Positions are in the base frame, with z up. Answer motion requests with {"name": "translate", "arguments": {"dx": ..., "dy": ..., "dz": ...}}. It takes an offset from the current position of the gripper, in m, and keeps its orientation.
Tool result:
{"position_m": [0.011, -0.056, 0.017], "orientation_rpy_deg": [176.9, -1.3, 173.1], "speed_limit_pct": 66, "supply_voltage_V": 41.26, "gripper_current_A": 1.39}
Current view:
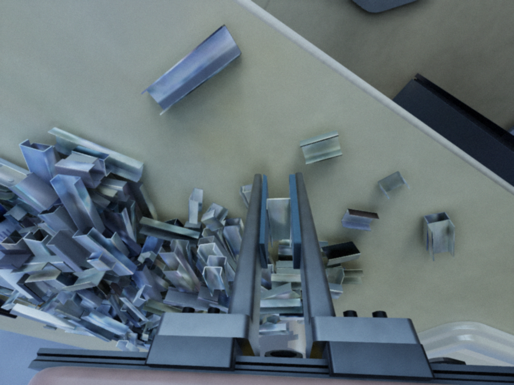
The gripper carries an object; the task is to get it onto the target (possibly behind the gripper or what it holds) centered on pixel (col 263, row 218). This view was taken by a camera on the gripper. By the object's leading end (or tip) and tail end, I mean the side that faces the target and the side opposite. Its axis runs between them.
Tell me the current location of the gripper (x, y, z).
[0.011, -0.056, 0.017]
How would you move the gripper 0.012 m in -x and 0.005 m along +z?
{"name": "translate", "arguments": {"dx": -0.012, "dy": 0.000, "dz": 0.005}}
